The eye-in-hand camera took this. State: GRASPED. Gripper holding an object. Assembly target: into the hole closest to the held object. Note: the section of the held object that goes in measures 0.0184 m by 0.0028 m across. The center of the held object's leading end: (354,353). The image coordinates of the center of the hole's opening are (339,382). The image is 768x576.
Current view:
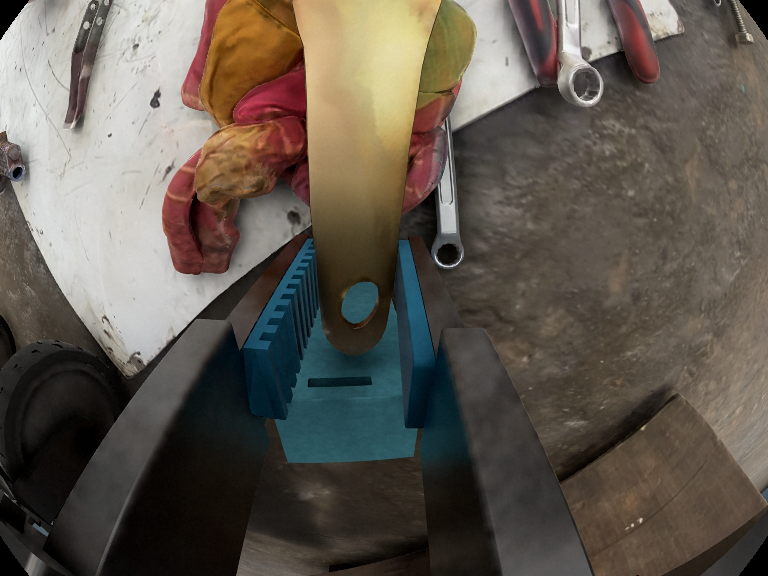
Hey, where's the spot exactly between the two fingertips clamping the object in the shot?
(358,264)
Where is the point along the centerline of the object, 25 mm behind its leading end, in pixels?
(353,277)
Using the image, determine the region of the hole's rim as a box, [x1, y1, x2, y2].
[307, 376, 372, 387]
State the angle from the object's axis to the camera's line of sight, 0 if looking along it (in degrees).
52
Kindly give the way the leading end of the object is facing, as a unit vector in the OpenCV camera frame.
[-0.04, 0.90, 0.44]
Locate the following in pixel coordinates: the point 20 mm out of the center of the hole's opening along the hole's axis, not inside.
(336,327)
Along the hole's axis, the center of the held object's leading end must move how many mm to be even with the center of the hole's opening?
9.0 mm
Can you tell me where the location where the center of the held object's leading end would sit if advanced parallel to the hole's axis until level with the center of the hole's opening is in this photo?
(355,376)
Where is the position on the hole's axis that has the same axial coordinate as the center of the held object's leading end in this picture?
(338,359)
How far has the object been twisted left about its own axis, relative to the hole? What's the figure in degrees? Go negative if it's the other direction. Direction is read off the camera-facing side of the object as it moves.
-2
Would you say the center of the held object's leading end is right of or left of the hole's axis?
right
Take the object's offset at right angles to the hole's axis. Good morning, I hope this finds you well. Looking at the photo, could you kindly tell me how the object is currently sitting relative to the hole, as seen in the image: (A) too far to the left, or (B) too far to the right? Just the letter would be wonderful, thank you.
B
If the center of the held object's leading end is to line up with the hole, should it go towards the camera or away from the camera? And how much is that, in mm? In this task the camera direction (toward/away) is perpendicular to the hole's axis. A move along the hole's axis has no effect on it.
2.4 mm towards
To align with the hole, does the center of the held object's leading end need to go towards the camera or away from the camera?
towards
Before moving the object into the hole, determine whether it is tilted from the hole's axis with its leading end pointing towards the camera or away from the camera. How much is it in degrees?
2° away
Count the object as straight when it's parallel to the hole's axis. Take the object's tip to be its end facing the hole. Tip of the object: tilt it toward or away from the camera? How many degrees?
Toward, 2°
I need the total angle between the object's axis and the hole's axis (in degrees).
2
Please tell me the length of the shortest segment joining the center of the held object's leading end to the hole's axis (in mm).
5.5
